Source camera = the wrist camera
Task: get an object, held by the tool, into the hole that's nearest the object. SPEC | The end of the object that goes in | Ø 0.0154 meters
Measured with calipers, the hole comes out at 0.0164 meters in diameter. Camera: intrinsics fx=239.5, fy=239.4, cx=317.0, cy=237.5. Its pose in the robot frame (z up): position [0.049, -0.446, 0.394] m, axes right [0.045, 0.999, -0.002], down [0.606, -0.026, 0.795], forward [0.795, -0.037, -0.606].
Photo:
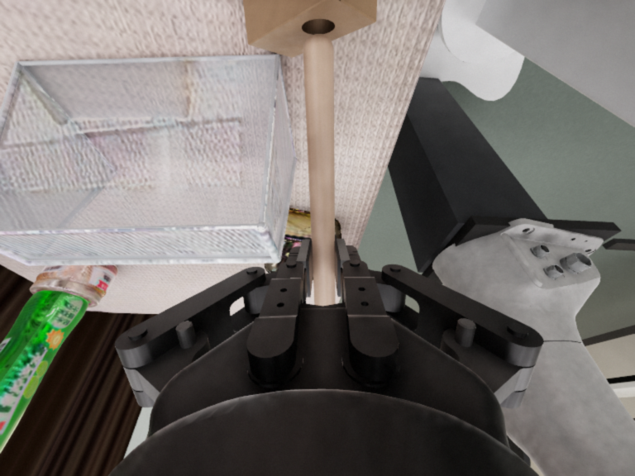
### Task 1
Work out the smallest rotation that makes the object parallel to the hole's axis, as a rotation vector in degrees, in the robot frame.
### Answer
[0, 1, 0]
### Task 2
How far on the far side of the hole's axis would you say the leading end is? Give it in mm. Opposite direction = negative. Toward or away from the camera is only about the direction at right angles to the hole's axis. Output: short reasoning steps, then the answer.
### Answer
Leading end at (317, 37), hole at (318, 27)
Gap along the axis ≈ 4.8 mm
Pushed straight in, it lands at (317, 25)
Its miss has a component of 2.1 px to the near side
Scale that way ≈ 0.97 px/mm
Offset = 2.1 / 0.97 = 2.2 mm
Final answer: -2.2
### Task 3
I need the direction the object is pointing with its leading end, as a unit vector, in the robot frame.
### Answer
[-0.84, 0.00, -0.55]
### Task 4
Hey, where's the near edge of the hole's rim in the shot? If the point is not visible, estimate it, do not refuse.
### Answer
(318, 18)
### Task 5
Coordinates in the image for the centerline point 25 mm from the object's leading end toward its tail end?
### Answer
(319, 95)
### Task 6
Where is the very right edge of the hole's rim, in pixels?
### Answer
(335, 26)
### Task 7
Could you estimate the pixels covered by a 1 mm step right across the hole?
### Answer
2.0
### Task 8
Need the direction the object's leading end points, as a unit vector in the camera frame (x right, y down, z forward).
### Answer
[-0.03, -0.94, -0.33]
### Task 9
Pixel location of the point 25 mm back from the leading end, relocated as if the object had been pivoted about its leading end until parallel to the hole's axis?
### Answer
(319, 95)
